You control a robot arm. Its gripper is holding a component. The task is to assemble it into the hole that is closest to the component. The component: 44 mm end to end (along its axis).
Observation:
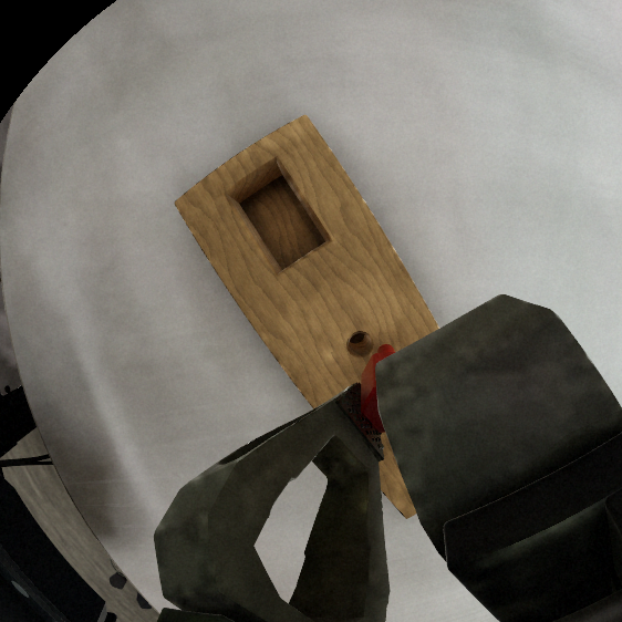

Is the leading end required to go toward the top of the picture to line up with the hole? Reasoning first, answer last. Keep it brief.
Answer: Leading end at (385, 347), hole at (360, 344)
Gap along the axis ≈ 1.7 mm
Pushed straight in, it lands at (384, 346)
Its miss has a component of 2.7 px toward the bottom of the picture
Scale that way ≈ 2.4 px/mm
Offset = 2.7 / 2.4 = 1.1 mm
Final answer: yes
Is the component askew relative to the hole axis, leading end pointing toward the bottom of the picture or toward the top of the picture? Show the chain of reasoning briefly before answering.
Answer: Leading end at (385, 347)
10 mm back along its center line: (386, 358)
If it were straight, that would be at (389, 353)
The difference has a component of 5.0 px toward the bottom of the picture
At about 2.58 px/mm, that's 5.0 / 2.58 = 1.9 mm
Its tail end leans asin(1.9 / 10) = 11° that way, so its leading end points toward the top of the picture
Final answer: up
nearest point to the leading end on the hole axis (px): (360, 345)
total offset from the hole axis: 10.1 mm
